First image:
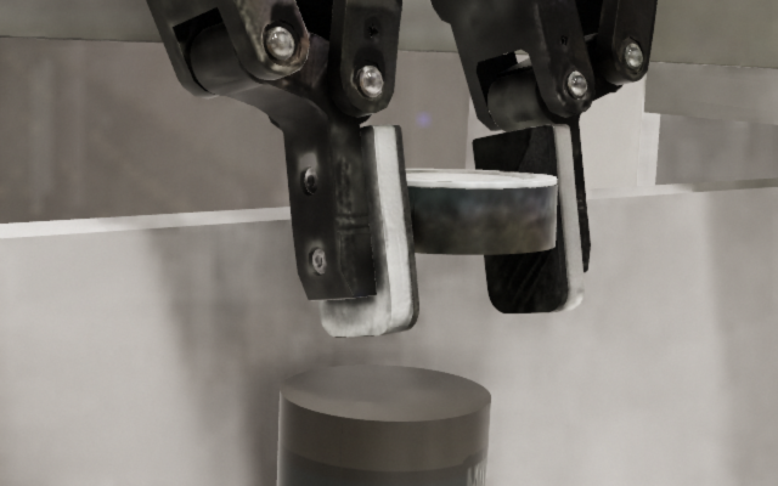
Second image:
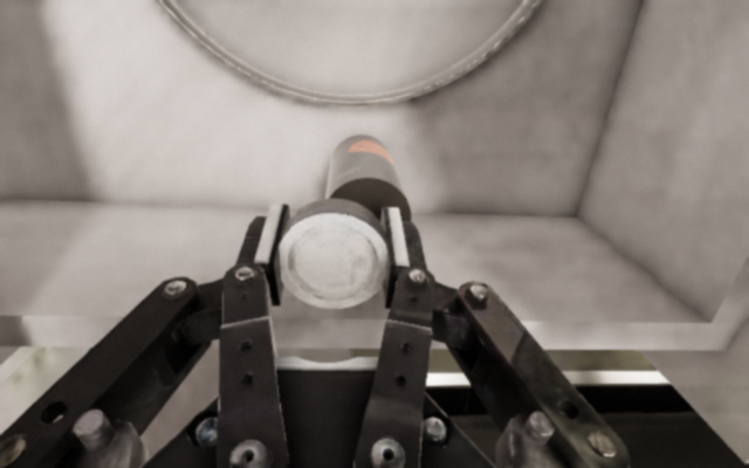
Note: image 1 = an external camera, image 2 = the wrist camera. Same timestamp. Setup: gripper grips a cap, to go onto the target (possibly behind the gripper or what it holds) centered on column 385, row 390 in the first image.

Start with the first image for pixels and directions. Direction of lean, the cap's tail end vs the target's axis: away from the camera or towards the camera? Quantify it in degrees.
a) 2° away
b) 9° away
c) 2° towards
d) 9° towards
a
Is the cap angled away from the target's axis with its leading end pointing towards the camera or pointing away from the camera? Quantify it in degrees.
2° towards
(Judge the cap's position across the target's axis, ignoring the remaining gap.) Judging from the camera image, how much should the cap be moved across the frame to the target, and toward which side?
11.0 mm toward the left
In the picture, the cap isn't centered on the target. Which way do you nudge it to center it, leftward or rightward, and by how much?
Leftward, 11.0 mm
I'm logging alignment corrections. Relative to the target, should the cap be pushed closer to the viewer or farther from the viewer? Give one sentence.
It should be pushed closer to the viewer.
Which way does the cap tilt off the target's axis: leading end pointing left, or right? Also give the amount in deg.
1° right
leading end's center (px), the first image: x=450, y=242
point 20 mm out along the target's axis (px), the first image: x=390, y=287
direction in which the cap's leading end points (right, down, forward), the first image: [-0.02, 0.99, 0.11]
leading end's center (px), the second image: x=334, y=246
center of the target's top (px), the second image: x=367, y=220
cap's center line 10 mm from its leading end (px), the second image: x=333, y=260
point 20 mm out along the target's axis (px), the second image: x=369, y=240
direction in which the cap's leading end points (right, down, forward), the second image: [-0.05, -0.48, 0.87]
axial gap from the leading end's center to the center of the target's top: 27.8 mm
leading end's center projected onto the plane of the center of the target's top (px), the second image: x=336, y=217
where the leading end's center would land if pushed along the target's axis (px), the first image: x=443, y=382
